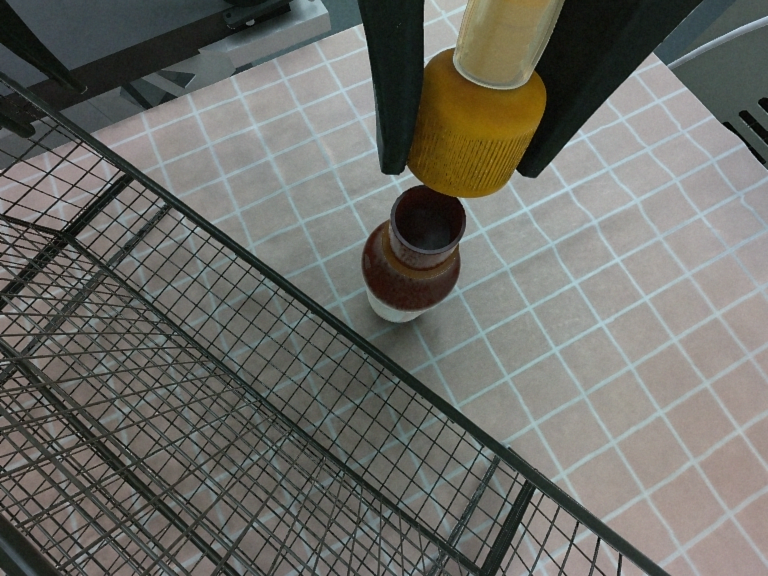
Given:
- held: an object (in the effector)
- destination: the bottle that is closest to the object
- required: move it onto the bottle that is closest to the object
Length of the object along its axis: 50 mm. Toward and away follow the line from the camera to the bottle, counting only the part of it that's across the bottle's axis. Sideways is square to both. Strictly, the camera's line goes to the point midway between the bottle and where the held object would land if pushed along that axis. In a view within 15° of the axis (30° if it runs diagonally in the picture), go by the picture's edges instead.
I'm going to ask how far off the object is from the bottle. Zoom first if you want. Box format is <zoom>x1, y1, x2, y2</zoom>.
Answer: <zoom>270, 0, 670, 400</zoom>
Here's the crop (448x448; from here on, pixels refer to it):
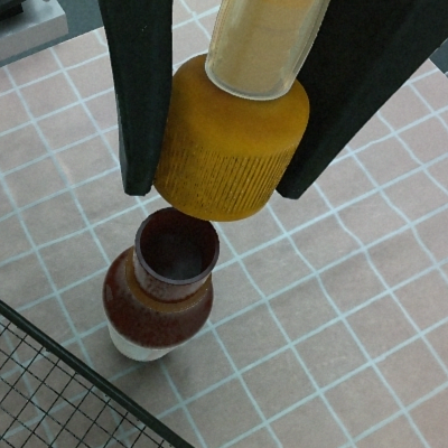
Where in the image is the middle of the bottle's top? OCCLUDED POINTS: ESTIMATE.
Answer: (177, 244)
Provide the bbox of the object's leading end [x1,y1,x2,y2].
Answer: [148, 137, 269, 223]
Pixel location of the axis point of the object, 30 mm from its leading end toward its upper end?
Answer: (271, 17)
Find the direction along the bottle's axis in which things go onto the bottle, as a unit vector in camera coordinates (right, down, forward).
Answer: [-0.01, 0.20, 0.98]
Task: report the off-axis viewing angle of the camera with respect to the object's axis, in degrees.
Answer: 55°
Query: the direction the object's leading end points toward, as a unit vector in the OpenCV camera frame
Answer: [-0.08, 0.42, 0.90]
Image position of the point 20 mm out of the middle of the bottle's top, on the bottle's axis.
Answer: (195, 200)
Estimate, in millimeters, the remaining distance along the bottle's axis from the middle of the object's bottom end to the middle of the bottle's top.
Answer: 8.9 mm
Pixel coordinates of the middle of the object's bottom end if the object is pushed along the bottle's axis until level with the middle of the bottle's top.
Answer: (200, 197)
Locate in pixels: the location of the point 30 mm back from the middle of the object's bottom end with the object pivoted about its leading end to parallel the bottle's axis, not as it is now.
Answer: (265, 43)
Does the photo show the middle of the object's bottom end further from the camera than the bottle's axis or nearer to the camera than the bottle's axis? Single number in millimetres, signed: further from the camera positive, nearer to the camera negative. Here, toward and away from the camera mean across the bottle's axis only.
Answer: 16.5
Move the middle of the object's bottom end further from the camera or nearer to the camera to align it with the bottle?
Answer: Nearer
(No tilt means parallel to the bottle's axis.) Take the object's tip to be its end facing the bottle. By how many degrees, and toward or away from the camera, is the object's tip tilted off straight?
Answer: 14 degrees, toward the camera.
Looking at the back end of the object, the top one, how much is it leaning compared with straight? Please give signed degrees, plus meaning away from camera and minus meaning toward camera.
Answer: +14°
